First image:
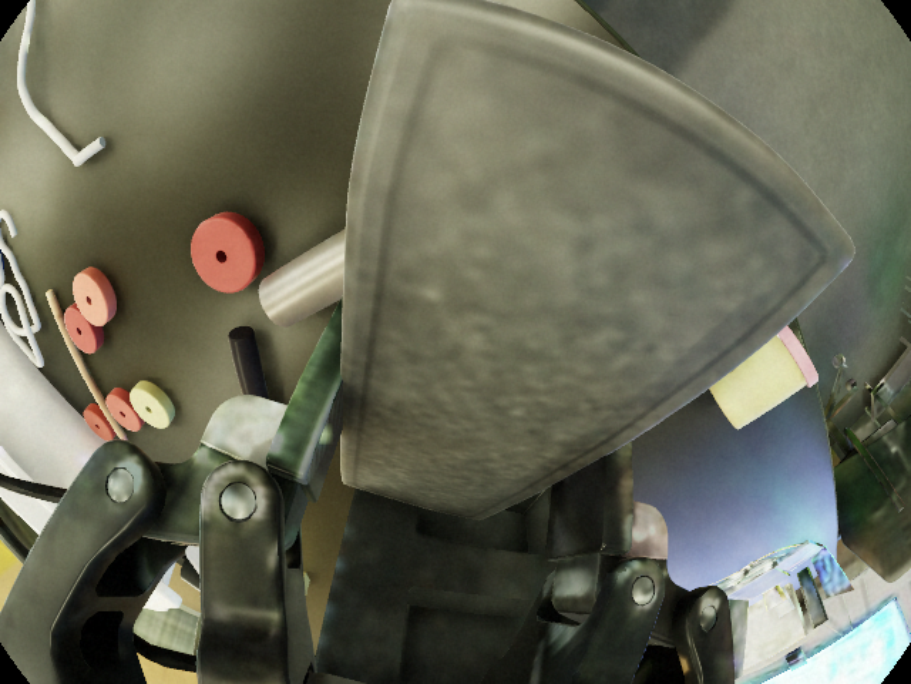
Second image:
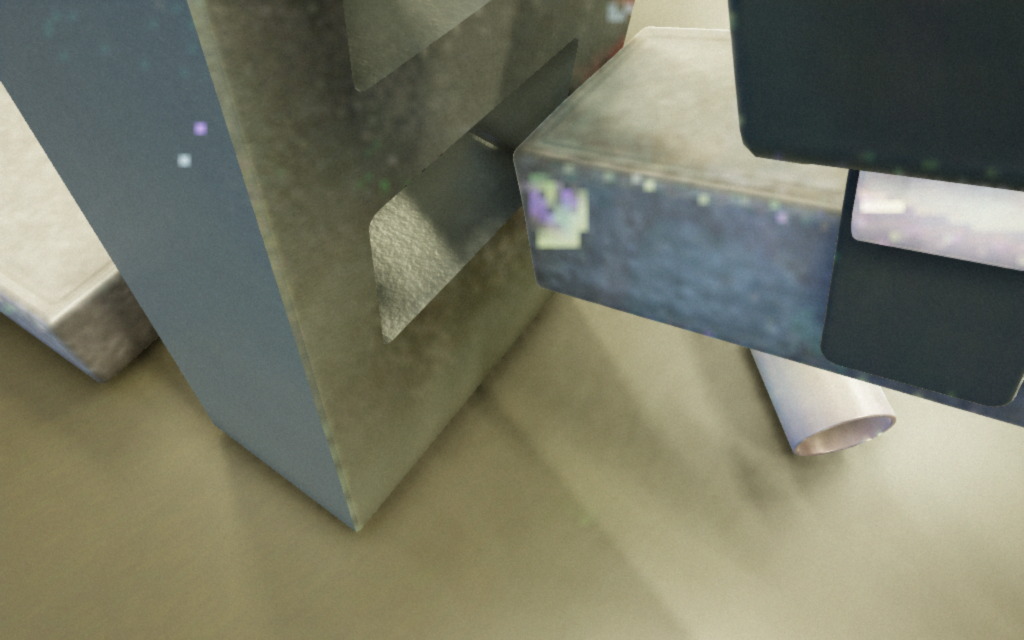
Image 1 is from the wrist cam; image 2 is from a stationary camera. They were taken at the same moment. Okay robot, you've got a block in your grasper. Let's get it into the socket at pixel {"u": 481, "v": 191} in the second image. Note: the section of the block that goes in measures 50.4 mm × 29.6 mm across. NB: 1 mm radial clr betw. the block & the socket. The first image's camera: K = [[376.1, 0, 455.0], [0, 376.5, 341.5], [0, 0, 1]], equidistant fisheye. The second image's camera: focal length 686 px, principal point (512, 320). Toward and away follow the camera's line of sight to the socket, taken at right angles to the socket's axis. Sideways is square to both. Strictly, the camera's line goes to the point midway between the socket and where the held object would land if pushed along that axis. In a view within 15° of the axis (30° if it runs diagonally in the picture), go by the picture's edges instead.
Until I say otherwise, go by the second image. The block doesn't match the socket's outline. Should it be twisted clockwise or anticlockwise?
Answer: anticlockwise
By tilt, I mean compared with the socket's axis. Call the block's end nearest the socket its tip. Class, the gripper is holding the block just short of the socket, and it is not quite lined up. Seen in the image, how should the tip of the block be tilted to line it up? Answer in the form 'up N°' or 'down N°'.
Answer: up 15.0°
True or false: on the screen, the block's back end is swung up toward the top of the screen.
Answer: True
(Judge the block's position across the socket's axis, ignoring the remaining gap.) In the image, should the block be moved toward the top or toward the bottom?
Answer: Bottom
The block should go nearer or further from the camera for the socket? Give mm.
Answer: Nearer, 26 mm.
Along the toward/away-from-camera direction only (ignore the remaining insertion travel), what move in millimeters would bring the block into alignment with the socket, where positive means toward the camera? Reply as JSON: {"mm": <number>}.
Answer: {"mm": 26}
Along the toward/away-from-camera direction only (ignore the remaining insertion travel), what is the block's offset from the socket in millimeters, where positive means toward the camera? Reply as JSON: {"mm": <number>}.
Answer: {"mm": -26}
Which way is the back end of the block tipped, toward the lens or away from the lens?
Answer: Toward the lens
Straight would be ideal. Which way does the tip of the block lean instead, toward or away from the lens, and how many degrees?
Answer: Away from the lens, 14.0°
